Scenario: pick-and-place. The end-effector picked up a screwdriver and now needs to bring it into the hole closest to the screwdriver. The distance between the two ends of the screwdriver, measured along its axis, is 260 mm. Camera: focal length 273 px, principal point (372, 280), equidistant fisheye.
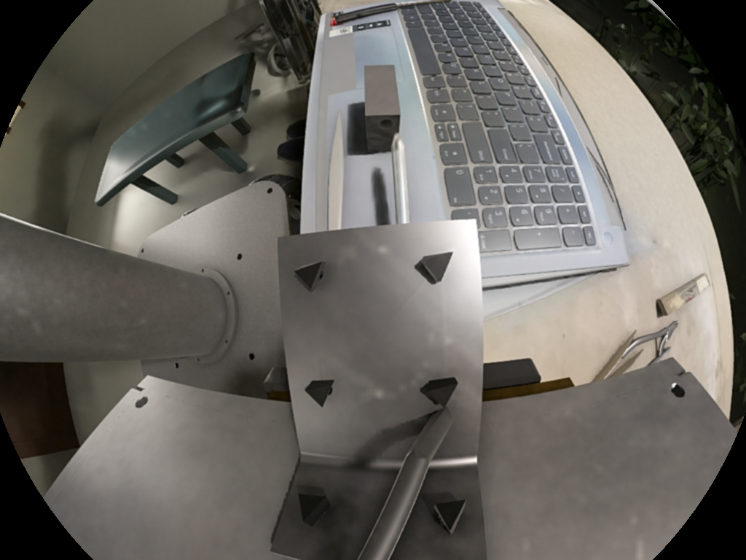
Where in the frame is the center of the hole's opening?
(386, 124)

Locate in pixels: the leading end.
(396, 132)

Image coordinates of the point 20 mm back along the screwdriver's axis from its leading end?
(399, 163)

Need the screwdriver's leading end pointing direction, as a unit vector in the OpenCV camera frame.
[-0.04, -1.00, -0.02]

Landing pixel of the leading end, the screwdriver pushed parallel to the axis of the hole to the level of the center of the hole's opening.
(395, 117)

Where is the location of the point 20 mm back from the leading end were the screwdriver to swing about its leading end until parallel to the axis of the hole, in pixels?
(399, 160)

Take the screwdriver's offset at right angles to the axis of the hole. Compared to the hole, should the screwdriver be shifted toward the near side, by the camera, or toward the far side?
Toward the far side, 5.2 mm.

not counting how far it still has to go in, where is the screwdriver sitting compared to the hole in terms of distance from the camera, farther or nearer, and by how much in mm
nearer, 5.2 mm

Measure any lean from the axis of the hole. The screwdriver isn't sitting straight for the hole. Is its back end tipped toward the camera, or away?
Away

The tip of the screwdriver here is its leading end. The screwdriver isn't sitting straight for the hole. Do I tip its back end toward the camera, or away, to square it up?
Toward
